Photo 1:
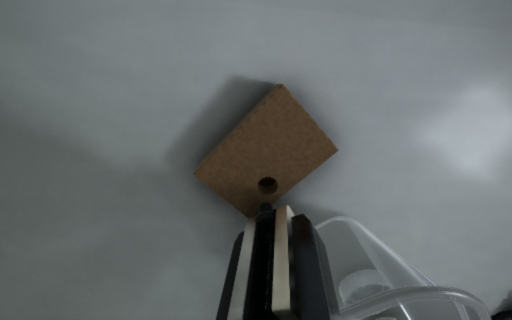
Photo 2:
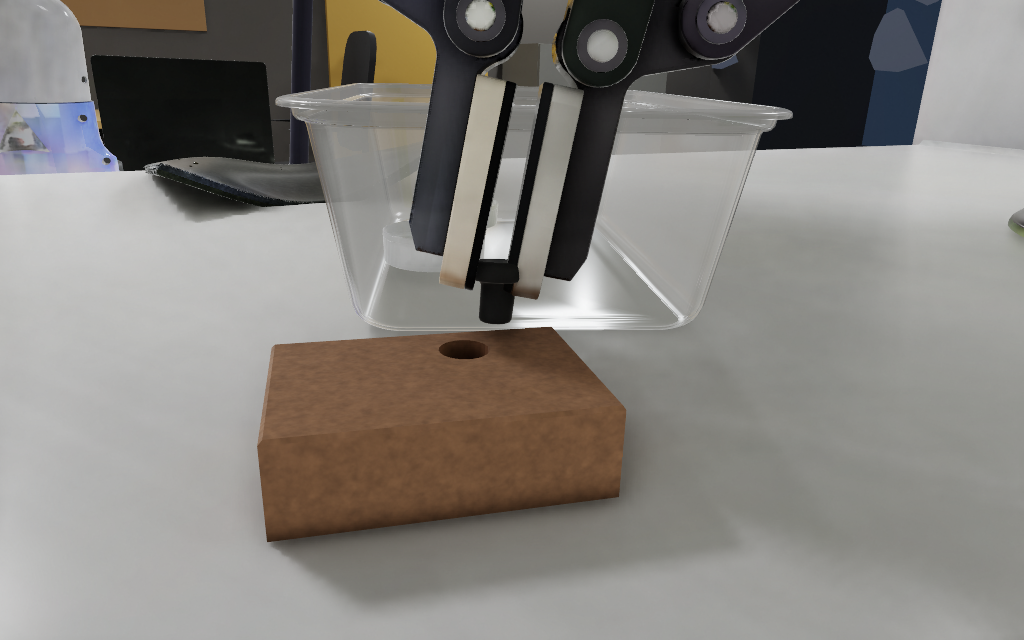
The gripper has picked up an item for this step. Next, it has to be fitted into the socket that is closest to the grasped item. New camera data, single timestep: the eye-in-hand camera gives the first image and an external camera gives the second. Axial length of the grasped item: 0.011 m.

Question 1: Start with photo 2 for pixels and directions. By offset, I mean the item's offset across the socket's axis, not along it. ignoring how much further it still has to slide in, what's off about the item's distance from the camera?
it's too far

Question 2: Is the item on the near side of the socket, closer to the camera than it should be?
No

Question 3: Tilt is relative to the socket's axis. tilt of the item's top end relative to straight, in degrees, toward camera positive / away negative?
-8°

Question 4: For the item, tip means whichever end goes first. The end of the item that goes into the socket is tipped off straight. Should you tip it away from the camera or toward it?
away

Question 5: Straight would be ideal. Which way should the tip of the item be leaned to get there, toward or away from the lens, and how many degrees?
Away from the lens, 8°

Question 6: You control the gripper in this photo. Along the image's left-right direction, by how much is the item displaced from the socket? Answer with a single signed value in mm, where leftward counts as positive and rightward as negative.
-5.3 mm

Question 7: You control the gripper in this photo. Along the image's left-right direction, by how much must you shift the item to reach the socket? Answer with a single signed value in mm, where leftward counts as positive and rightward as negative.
+5.3 mm

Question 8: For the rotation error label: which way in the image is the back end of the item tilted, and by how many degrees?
Right, 4°

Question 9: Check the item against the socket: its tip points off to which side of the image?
Left
